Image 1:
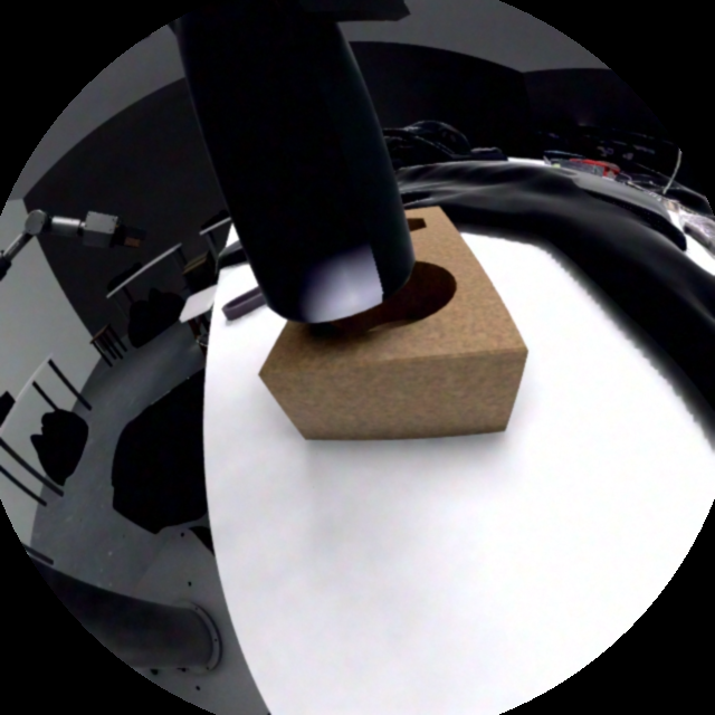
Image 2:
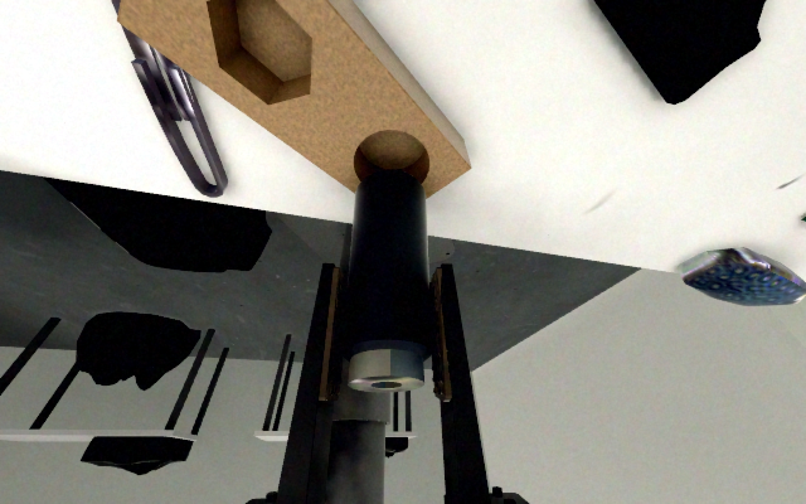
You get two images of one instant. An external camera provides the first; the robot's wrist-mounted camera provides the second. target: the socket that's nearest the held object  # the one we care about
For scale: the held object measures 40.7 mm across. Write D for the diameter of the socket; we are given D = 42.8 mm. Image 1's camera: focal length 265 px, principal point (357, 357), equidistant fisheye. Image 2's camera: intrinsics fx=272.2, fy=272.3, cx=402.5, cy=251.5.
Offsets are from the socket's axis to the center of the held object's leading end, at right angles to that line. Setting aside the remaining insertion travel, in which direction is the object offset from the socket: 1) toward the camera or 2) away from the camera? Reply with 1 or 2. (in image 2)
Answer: 2

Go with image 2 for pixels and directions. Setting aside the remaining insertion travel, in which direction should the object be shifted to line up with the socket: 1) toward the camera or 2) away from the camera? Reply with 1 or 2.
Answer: 1

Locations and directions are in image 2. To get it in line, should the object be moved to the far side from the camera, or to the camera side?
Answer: To the camera side, 14 mm.
